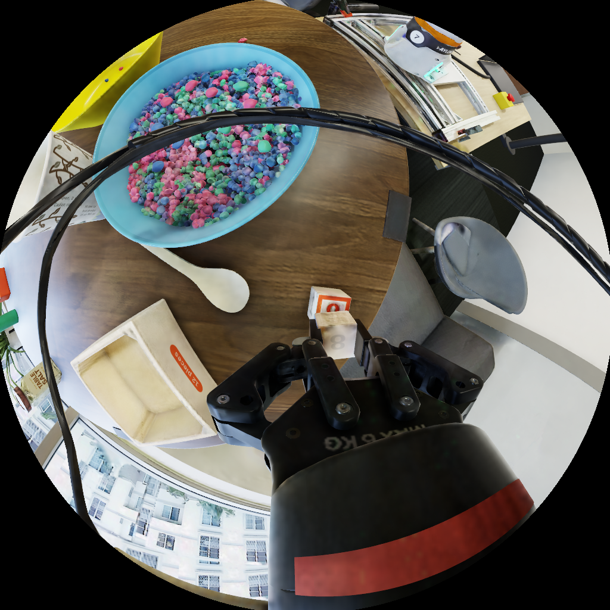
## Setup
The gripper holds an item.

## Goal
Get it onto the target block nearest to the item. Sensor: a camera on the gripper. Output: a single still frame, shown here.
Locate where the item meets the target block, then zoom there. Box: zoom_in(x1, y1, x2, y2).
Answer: zoom_in(290, 260, 400, 370)
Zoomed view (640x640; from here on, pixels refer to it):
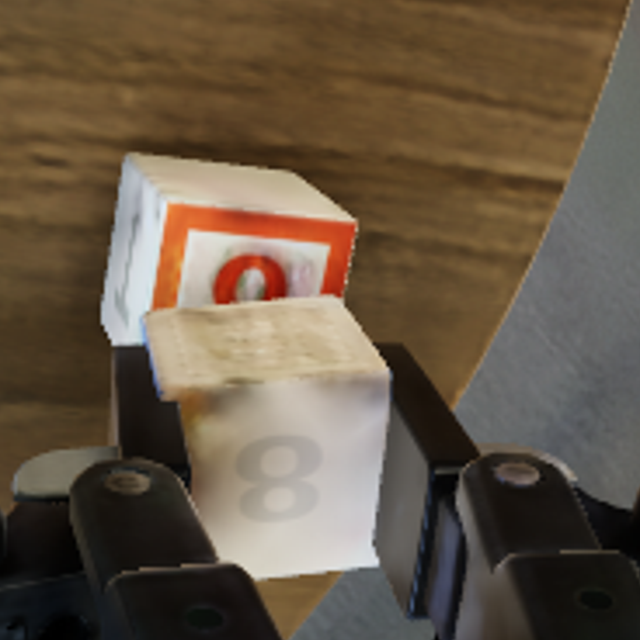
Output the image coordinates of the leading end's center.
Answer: (242, 392)
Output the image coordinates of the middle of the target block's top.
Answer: (247, 307)
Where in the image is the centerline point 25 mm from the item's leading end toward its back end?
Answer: (272, 472)
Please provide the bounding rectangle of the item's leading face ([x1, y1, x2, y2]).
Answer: [138, 292, 338, 487]
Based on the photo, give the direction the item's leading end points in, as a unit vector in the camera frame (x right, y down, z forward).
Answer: [-0.04, -0.32, 0.95]
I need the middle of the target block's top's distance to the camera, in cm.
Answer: 18.0 cm
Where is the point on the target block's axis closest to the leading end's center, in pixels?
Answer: (254, 315)
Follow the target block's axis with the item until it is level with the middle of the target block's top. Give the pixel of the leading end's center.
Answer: (236, 383)
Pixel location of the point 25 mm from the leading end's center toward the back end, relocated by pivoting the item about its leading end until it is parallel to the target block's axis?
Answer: (292, 469)
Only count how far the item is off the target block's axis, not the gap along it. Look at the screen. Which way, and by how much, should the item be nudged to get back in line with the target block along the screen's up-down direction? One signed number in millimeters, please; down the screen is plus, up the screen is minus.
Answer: -12.0 mm
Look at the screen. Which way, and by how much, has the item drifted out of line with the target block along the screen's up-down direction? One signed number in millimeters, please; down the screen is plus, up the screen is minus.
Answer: +12.0 mm
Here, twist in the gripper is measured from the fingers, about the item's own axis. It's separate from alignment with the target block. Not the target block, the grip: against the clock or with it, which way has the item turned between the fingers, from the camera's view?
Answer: against
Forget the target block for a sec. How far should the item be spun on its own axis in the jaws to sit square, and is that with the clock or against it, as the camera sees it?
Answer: 5 degrees with the clock
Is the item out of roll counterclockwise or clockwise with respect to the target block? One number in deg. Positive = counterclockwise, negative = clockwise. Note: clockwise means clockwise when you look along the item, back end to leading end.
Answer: +12
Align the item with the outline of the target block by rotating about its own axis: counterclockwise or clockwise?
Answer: clockwise
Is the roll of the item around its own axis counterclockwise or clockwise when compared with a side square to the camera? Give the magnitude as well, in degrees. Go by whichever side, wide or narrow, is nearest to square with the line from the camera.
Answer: clockwise, 17 deg
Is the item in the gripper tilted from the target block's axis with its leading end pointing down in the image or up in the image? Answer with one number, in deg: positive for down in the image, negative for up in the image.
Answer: -1
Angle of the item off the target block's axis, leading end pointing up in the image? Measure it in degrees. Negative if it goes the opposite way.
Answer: +1
